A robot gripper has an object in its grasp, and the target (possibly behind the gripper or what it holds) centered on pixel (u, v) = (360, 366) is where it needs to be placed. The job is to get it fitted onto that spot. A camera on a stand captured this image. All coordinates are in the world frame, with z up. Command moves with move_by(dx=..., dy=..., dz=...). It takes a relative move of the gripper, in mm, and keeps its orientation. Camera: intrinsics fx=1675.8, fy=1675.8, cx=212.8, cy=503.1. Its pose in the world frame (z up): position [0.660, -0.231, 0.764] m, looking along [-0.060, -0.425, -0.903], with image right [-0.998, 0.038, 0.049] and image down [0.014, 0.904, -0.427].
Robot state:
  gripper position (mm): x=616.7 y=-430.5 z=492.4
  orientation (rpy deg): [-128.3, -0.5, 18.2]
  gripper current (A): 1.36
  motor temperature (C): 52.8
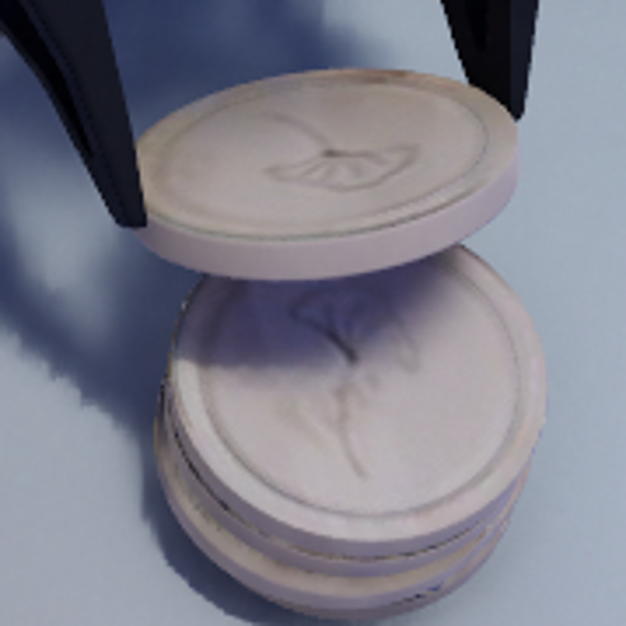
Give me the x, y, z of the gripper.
x=616.7 y=-430.5 z=492.4
